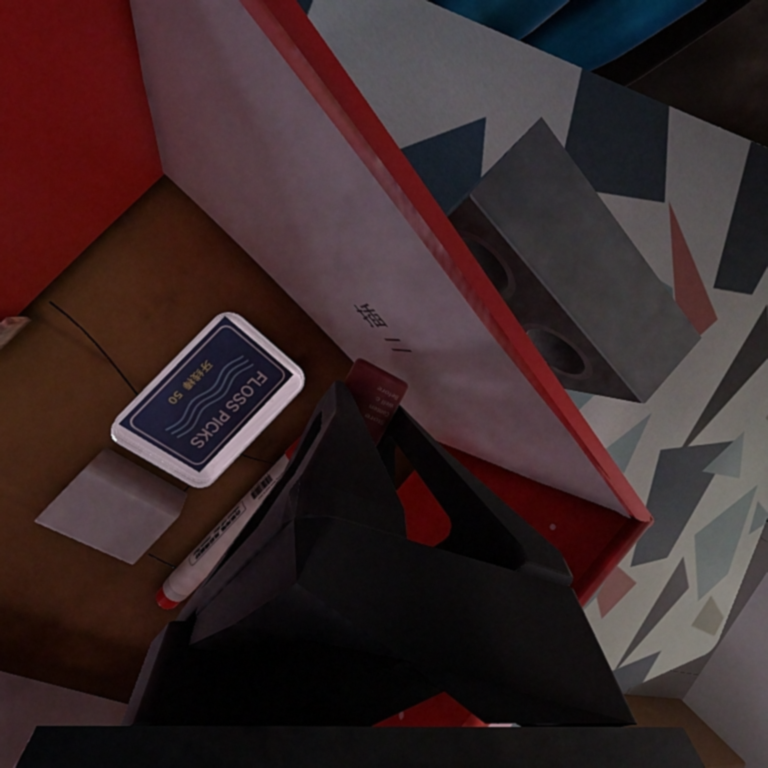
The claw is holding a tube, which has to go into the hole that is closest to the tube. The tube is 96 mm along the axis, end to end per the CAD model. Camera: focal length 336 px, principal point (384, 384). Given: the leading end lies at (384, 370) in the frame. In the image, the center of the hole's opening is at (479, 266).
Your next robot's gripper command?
Tilt the tube's rear end 14° left and 5° toward the camera, pivoting on its leading end. Then slide it straight in.
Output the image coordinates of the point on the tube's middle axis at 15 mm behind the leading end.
(365, 404)
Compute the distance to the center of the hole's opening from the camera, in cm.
14.2 cm
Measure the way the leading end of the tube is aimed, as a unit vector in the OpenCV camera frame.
[0.48, -0.88, -0.05]
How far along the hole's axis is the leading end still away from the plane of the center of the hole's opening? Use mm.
53.9 mm
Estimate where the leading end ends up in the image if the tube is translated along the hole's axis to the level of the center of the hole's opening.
(478, 267)
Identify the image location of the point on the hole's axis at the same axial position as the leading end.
(384, 369)
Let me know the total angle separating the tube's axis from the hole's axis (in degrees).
15°
